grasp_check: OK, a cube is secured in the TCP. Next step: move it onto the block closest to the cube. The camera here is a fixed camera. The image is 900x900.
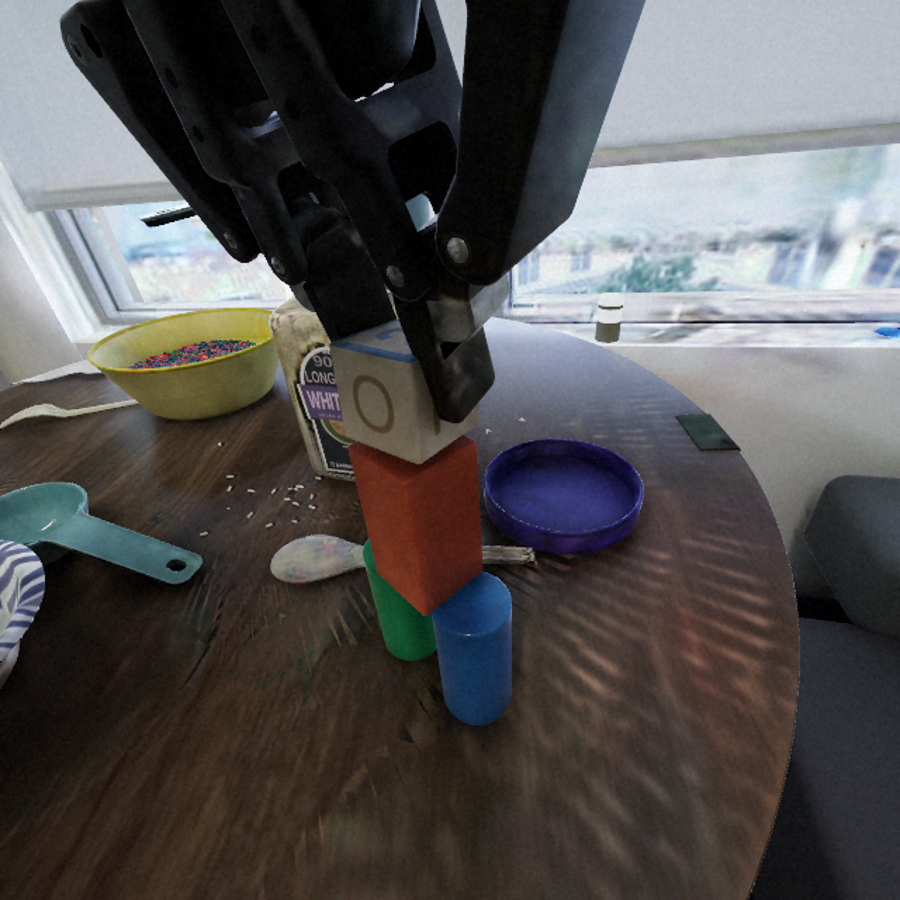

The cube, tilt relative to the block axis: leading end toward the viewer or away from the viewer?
Toward

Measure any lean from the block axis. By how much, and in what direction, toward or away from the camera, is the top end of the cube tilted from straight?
2.5° away from the camera

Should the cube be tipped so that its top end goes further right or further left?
left

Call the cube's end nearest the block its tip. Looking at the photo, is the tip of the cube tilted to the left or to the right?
To the left.

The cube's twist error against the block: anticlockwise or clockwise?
The twist error is anticlockwise.

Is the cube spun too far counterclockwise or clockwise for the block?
Counterclockwise

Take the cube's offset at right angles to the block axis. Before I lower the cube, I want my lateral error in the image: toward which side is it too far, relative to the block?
The right.

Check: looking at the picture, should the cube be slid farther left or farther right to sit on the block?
Farther left
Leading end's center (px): (414, 431)
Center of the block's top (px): (411, 442)
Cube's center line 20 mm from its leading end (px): (408, 370)
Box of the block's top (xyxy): [345, 410, 478, 483]
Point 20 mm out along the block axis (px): (402, 384)
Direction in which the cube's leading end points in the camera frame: [0.05, 0.86, 0.51]
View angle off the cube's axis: 62.1°
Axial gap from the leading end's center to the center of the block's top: 2 mm
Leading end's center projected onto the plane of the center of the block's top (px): (414, 437)
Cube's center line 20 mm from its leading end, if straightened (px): (405, 372)
